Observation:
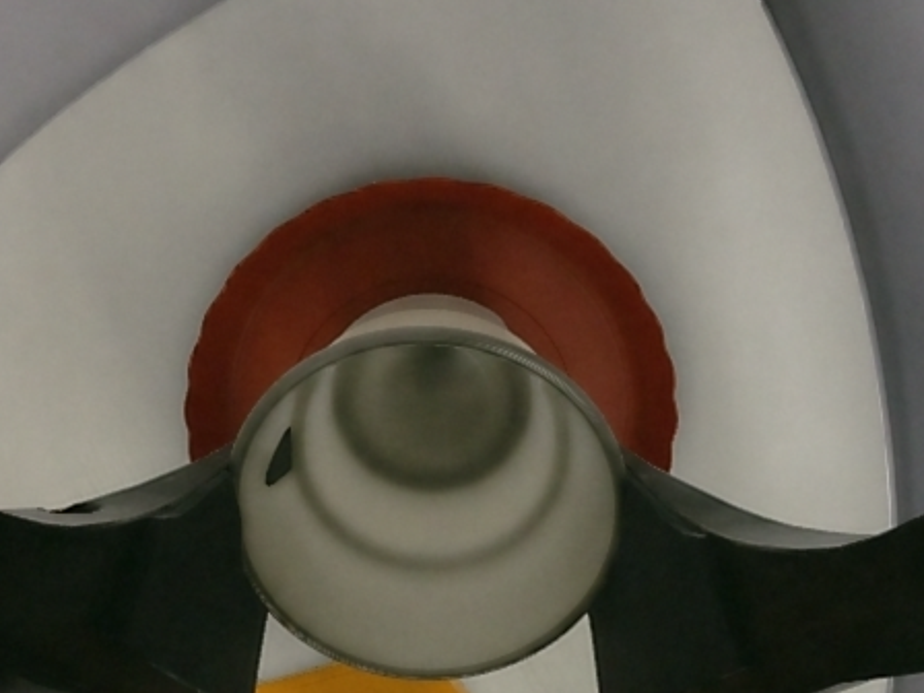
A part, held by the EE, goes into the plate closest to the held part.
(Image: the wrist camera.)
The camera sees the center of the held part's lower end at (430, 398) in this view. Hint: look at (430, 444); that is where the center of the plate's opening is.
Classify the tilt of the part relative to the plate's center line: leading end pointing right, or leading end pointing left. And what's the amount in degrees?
0°
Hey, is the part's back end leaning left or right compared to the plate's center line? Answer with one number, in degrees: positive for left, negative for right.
0
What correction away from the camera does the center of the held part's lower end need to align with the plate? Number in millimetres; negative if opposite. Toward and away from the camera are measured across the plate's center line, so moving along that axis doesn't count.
17
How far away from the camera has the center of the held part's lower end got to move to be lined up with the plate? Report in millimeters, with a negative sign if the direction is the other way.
17
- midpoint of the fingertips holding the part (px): (429, 417)
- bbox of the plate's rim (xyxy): [189, 183, 673, 638]
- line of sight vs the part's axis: 18°
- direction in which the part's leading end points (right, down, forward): [-0.01, -0.25, 0.97]
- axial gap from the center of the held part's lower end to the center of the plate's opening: 4 mm
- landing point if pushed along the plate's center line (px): (430, 394)
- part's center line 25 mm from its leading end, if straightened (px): (430, 424)
